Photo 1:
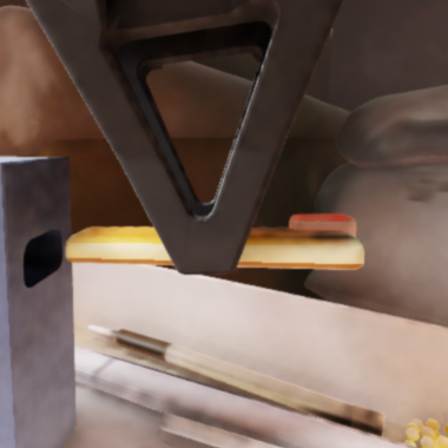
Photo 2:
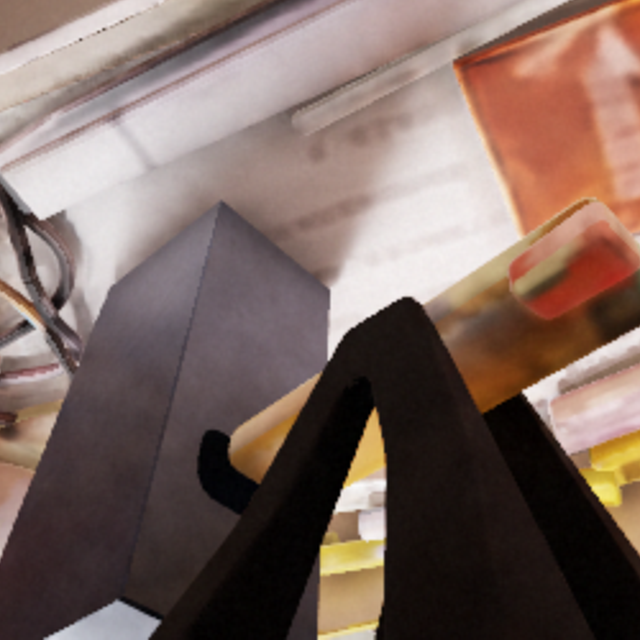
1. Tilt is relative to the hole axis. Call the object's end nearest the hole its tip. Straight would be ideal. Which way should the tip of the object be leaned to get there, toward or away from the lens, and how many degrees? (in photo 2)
Toward the lens, 4°

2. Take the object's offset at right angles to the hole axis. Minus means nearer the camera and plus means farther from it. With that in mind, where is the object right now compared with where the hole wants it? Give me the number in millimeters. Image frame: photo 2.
-5 mm
